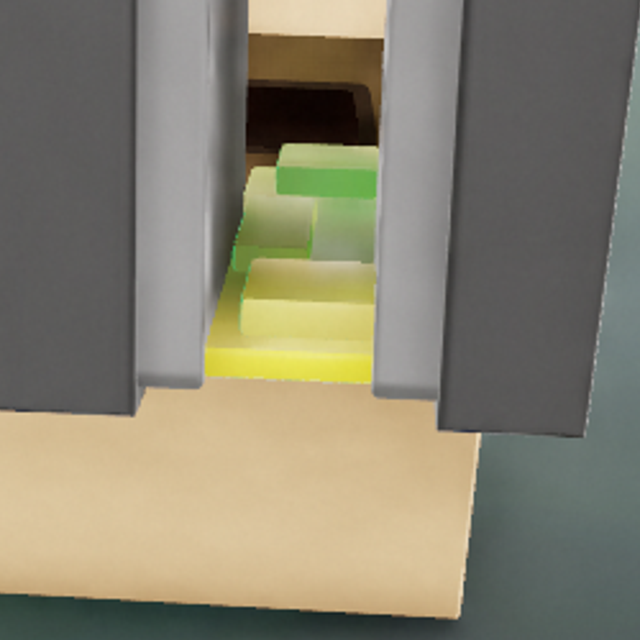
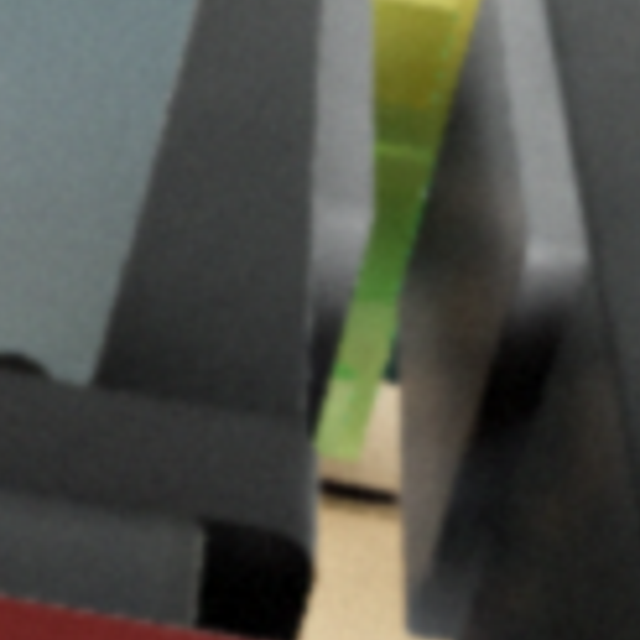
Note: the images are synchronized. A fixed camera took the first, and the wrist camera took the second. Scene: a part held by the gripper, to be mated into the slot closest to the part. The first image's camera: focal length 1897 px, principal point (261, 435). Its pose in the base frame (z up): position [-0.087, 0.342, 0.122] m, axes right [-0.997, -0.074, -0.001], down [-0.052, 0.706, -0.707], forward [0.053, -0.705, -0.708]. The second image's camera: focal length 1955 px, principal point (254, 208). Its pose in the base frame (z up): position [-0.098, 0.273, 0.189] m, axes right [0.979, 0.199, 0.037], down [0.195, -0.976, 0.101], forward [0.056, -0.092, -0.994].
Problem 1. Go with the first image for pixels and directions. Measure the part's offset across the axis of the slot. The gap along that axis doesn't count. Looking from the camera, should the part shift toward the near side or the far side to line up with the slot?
Near side
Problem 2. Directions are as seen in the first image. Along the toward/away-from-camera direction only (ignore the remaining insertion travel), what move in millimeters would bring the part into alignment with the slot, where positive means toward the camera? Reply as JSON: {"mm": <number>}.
{"mm": 2.5}
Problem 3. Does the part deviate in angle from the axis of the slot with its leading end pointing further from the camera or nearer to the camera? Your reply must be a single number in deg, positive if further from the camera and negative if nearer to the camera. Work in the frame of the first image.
25
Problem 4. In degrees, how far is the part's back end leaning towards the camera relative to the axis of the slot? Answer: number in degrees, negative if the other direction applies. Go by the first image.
25
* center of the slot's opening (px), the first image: (282, 118)
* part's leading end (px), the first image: (318, 167)
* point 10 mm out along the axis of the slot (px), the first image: (271, 214)
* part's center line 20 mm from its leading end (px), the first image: (306, 241)
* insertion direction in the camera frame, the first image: [0.07, -0.71, 0.70]
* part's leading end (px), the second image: (300, 454)
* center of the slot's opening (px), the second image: (331, 488)
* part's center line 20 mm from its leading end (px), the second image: (359, 228)
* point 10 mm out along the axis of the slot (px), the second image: (359, 355)
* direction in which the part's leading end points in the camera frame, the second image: [-0.19, 0.84, 0.51]
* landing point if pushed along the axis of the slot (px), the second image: (296, 473)
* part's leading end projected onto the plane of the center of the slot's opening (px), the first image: (319, 153)
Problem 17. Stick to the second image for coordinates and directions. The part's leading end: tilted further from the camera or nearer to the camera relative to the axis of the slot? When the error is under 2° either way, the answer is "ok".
further
